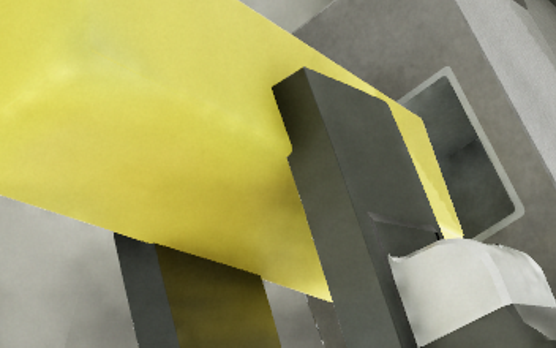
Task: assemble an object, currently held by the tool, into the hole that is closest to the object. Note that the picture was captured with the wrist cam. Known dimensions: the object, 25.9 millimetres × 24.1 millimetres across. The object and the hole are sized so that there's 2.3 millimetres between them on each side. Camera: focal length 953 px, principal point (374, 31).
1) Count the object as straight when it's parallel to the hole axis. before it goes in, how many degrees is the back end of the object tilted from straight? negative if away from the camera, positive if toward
-4°

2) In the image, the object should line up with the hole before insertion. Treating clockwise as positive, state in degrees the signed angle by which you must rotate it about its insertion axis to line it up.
-3°

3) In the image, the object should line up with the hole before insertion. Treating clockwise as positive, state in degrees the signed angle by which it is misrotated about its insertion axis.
+3°

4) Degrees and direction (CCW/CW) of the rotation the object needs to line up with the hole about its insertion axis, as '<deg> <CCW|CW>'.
3 CCW

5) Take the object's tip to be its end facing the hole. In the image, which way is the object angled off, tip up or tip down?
Tip down

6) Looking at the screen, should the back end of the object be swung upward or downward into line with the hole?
downward

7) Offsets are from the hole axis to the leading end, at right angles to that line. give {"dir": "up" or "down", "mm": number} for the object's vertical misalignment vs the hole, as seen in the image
{"dir": "down", "mm": 6}

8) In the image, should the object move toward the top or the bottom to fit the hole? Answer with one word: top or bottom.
top
